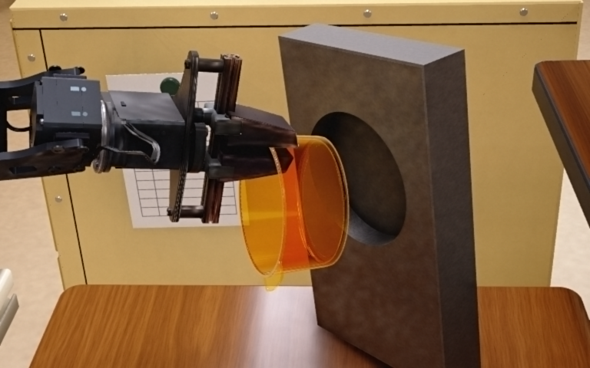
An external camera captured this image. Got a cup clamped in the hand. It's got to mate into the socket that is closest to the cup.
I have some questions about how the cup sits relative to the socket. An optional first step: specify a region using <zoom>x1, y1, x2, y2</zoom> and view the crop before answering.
<zoom>190, 70, 430, 310</zoom>
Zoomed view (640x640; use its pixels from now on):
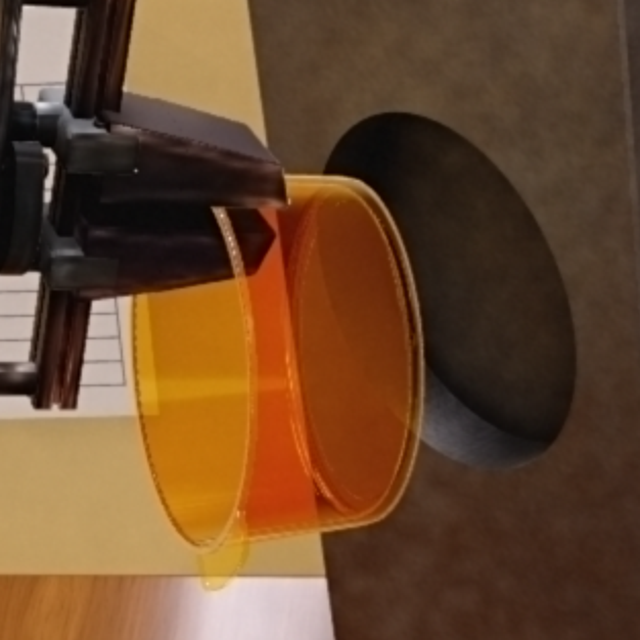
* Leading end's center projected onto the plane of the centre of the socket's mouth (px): [425, 317]
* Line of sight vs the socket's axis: 54 degrees
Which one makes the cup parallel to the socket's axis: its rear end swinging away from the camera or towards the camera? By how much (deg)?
Towards, 10 degrees
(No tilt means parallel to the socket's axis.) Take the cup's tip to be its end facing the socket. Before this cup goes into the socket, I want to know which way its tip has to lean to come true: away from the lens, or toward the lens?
Away from the lens
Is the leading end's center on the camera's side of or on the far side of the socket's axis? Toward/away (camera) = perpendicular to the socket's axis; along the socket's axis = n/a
Far side
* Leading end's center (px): [356, 350]
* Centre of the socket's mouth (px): [439, 293]
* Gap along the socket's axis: 21.2 mm
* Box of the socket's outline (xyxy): [316, 112, 575, 470]
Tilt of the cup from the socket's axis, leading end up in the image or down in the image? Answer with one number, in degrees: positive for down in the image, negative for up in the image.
20
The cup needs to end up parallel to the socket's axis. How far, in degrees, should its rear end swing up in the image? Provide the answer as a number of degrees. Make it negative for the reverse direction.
-20
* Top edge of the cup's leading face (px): [335, 182]
